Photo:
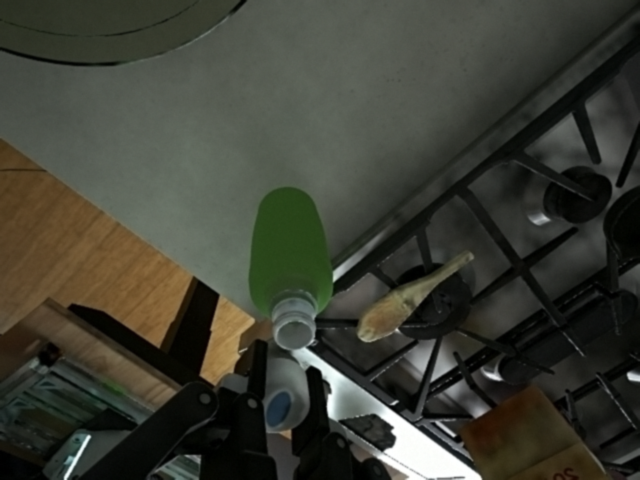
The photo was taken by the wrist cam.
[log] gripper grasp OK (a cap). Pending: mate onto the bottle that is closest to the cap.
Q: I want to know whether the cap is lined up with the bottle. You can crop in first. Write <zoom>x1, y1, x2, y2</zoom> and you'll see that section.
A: <zoom>190, 260, 400, 470</zoom>
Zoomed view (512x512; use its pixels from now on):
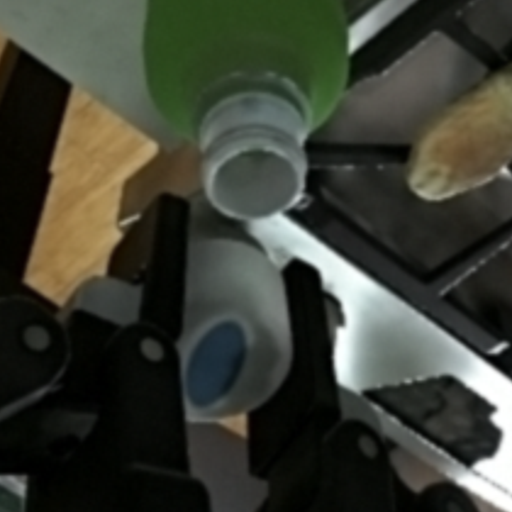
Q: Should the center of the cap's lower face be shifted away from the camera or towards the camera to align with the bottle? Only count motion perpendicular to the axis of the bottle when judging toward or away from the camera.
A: Away
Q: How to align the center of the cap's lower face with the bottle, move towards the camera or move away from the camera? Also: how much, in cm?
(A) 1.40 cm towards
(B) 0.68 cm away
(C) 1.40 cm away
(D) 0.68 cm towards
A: B
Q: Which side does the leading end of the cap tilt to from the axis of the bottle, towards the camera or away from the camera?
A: Away
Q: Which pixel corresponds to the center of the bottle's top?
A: (255, 183)
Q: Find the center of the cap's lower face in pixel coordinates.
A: (212, 299)
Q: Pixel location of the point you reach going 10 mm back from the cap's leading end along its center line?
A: (214, 336)
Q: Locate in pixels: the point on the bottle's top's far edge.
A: (255, 221)
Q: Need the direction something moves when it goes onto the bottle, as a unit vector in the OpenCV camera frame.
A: [-0.10, -0.45, 0.89]
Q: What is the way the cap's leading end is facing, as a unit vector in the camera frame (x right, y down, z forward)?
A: [-0.15, -0.32, 0.94]
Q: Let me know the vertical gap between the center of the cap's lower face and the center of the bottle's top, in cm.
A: 4.08
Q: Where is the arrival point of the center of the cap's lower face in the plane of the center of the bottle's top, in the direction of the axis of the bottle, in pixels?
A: (214, 164)
